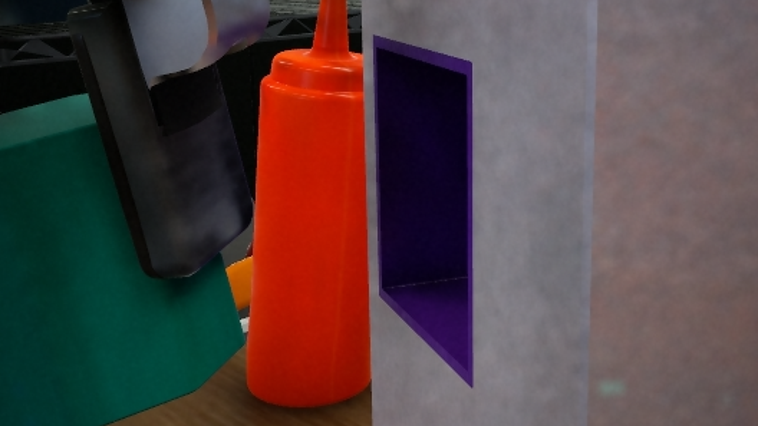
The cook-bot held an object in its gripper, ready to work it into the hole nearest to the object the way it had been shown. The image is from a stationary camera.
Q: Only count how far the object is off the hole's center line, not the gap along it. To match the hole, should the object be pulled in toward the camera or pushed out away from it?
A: Pulled in

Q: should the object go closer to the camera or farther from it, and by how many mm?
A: closer to the camera, 5 mm

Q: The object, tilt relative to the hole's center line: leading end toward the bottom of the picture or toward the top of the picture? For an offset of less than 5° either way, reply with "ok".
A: Up

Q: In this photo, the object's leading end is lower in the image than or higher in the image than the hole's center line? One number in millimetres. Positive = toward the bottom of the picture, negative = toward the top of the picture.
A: -1

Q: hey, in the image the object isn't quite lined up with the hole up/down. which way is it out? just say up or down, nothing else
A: up

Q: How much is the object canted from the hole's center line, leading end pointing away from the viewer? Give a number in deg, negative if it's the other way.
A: 2

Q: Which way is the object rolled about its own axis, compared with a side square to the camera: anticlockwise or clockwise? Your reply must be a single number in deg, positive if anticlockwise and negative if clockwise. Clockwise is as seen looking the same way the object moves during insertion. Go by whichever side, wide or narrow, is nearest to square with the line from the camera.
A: -14

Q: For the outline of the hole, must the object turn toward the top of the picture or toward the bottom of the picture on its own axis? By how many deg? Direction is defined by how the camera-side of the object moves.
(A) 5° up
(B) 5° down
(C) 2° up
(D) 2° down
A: D

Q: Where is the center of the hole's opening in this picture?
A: (418, 196)

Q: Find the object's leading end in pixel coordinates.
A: (201, 211)

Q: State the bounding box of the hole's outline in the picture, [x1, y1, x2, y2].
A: [376, 47, 468, 371]

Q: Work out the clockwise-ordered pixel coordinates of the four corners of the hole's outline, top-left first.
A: (376, 47), (467, 75), (468, 371), (381, 288)

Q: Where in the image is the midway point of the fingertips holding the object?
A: (93, 263)

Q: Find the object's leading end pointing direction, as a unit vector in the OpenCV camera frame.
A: [0.87, -0.30, 0.40]

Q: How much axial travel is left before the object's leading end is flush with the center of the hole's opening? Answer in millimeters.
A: 34 mm

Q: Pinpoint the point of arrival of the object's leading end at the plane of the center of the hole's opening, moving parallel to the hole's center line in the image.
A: (408, 191)

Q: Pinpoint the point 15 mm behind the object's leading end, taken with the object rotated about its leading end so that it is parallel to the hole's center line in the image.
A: (99, 222)
